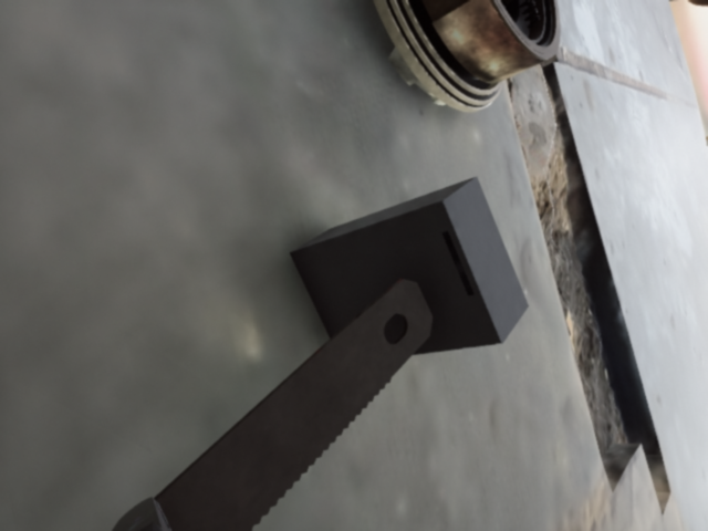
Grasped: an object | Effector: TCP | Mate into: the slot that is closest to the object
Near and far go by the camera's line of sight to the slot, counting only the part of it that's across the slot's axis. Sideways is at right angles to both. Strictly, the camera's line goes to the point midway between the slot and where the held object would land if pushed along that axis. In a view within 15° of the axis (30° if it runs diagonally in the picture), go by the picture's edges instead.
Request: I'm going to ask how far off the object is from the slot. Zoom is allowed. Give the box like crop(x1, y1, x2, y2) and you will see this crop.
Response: crop(260, 180, 560, 480)
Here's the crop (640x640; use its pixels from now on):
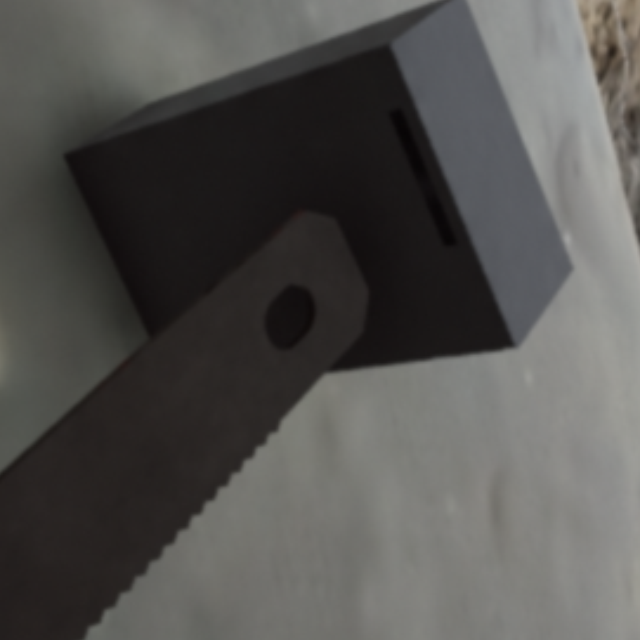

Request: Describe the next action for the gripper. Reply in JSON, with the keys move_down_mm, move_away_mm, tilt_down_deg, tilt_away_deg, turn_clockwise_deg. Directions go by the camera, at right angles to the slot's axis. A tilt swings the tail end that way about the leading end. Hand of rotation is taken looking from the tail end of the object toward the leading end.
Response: {"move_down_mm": -0.6, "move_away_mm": -11.3, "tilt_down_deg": -1, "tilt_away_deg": -13, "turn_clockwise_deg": -4}

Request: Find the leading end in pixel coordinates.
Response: x=348, y=255

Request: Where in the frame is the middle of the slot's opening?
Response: x=423, y=178

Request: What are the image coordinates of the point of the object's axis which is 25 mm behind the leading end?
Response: x=255, y=347

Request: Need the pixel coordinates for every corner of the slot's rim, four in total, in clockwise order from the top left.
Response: x=387, y=111, x=401, y=107, x=457, y=244, x=444, y=246

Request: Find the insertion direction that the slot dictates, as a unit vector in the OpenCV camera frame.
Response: [0.54, -0.39, 0.74]

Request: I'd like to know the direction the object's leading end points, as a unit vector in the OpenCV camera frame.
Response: [0.63, -0.51, 0.58]

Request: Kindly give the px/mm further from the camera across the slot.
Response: 5.1

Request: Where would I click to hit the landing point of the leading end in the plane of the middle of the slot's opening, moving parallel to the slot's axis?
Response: x=385, y=219
